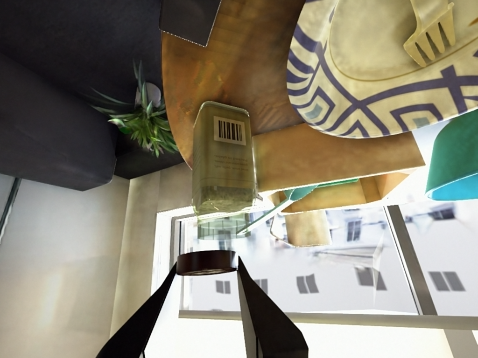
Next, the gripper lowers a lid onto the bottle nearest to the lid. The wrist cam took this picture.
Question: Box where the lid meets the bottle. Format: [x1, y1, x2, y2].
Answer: [110, 170, 270, 330]
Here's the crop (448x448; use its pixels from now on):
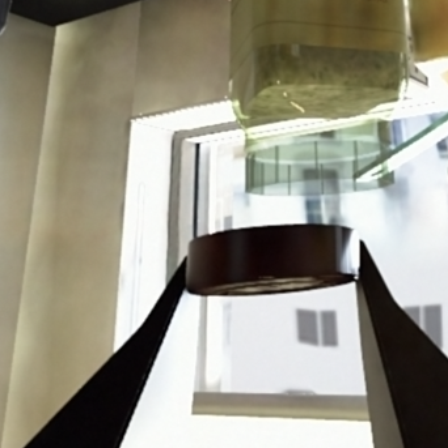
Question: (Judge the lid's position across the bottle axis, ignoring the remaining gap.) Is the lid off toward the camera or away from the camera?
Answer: away from the camera
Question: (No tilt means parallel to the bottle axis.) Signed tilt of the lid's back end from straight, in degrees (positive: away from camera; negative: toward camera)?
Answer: -7°
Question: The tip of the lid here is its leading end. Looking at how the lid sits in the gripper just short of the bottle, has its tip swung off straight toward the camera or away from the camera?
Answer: Its tip has swung 7° away from the camera.
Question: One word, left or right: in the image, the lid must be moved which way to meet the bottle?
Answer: right
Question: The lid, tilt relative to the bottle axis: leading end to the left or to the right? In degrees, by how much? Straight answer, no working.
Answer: 1° left
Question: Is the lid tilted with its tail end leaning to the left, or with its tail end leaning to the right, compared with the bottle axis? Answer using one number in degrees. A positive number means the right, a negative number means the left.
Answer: 1
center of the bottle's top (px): [320, 188]
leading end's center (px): [274, 238]
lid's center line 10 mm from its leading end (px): [275, 279]
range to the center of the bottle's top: 16.0 cm
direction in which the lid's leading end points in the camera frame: [-0.08, -0.88, 0.47]
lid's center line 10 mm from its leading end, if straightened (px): [275, 279]
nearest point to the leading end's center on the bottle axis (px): [321, 234]
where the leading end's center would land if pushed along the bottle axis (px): [274, 194]
